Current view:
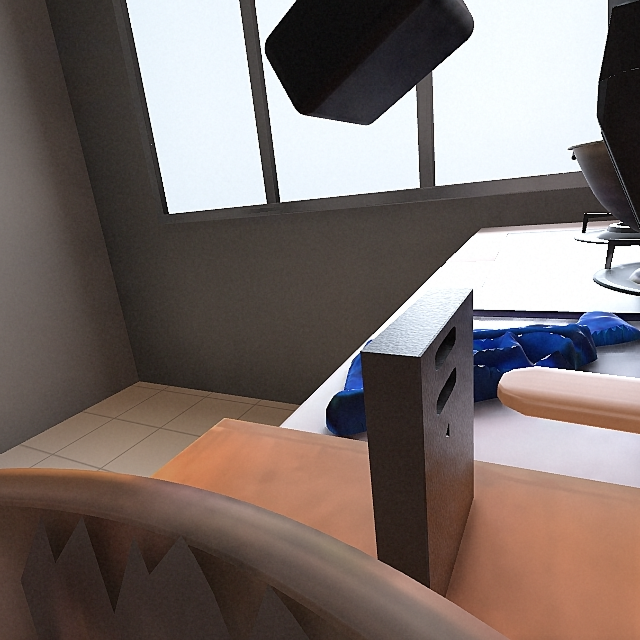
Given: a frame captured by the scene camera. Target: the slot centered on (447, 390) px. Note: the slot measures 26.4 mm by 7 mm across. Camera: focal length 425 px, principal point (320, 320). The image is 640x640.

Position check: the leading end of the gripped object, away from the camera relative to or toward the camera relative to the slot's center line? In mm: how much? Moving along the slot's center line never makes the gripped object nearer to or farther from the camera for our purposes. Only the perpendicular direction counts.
Toward, 4.2 mm
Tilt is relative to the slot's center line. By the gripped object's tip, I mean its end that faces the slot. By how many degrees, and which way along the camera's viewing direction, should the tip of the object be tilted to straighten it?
3.8° toward the camera
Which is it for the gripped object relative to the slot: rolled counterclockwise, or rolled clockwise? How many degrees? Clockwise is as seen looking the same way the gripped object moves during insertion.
Clockwise, 2.0 degrees
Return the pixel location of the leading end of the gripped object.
(500, 385)
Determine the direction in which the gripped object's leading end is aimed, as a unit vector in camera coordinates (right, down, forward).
[-0.84, -0.04, 0.55]
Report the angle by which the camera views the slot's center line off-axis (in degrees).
78.0 degrees
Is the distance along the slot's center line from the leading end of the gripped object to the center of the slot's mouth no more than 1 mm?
No
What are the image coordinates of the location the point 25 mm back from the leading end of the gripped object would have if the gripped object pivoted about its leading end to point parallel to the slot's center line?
(604, 397)
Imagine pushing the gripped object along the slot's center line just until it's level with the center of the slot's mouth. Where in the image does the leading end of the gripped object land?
(445, 378)
